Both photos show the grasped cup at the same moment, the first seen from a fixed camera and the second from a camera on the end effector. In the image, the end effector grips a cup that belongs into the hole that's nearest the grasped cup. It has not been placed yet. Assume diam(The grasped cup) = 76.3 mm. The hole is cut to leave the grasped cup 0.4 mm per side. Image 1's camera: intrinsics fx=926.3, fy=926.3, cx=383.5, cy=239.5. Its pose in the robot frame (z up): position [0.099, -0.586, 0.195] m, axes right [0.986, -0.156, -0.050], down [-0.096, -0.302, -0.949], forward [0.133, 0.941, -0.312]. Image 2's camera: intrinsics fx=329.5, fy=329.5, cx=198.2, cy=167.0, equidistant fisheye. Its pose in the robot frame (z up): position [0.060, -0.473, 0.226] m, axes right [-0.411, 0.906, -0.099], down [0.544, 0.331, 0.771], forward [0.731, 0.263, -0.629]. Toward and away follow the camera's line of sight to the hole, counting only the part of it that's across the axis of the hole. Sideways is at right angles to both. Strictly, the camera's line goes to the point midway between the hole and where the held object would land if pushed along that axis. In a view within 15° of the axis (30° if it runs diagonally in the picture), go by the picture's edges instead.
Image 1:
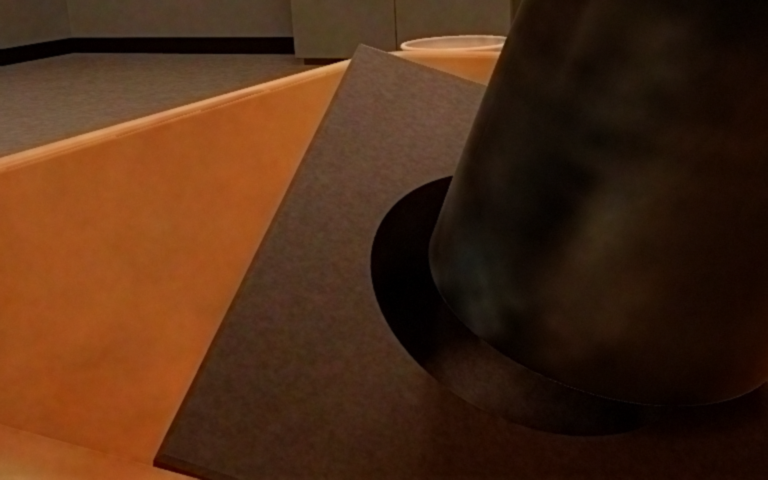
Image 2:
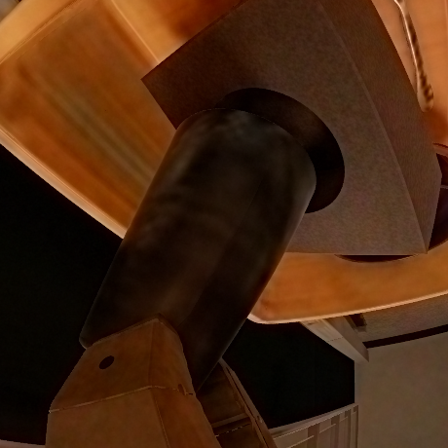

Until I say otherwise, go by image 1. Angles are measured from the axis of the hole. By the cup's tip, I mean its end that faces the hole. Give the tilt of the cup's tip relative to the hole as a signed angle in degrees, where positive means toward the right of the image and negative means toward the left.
+8.9°

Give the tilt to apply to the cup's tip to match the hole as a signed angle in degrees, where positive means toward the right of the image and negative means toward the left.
-8.9°

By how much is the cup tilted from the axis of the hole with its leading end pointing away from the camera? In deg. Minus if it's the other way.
-8.9

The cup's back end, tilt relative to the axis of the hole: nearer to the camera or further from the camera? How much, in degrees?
further, 8.9°
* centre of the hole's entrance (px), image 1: (538, 288)
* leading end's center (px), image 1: (603, 283)
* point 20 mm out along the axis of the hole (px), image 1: (570, 227)
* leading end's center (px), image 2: (241, 168)
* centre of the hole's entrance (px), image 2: (270, 157)
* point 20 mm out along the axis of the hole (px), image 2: (250, 182)
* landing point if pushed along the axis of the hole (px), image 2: (252, 156)
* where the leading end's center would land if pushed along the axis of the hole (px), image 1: (585, 313)

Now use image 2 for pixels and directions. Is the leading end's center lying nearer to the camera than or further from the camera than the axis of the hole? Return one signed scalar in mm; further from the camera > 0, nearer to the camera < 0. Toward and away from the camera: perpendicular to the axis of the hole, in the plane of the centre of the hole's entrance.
8.9

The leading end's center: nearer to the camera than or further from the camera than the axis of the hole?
further
